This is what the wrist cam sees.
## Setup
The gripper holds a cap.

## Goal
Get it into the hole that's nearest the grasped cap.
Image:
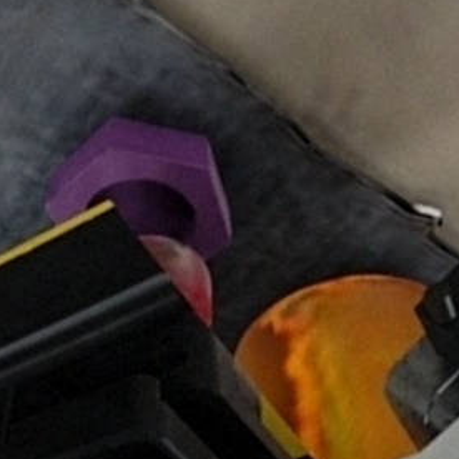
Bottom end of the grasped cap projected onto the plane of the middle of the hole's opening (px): [152, 224]
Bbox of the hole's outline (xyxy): [83, 179, 196, 266]
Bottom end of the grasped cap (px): [150, 281]
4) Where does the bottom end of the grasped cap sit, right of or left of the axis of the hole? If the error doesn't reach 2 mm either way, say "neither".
Right
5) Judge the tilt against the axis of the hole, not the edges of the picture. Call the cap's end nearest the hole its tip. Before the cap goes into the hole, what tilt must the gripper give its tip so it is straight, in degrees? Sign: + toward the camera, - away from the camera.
+6°
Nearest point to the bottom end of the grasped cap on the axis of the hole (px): [136, 282]
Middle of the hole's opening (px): [139, 224]
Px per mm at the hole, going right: 3.3
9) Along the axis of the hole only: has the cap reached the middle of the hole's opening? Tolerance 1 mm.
No
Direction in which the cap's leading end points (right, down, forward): [-0.03, -0.42, 0.91]
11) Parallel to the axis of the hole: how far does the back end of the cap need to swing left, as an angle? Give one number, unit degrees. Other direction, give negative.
-1
